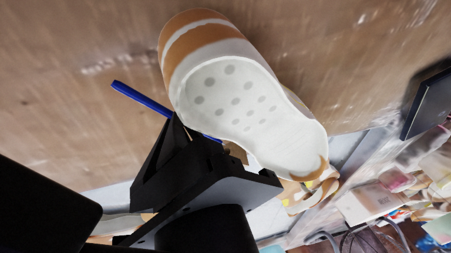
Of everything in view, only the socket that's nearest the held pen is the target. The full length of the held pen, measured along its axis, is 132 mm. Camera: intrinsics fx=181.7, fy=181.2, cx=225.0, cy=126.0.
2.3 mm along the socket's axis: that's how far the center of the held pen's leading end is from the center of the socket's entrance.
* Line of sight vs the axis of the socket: 34°
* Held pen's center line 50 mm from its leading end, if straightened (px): (198,135)
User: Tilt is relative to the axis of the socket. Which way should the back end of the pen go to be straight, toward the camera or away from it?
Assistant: Toward the camera, by 14°.
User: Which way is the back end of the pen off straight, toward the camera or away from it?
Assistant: Away from the camera, by 14°.
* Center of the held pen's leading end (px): (225,144)
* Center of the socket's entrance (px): (226,151)
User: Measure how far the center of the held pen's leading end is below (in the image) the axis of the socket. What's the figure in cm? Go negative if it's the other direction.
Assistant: -0.73
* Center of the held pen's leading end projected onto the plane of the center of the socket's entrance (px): (226,145)
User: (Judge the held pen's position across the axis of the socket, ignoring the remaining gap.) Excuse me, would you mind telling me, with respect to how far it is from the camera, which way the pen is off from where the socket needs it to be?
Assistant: Too far from the camera
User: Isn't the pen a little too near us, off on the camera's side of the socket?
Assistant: No
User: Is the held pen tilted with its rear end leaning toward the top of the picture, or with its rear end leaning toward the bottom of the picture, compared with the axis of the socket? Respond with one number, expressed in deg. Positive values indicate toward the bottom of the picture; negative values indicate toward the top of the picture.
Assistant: -7
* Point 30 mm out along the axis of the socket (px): (212,147)
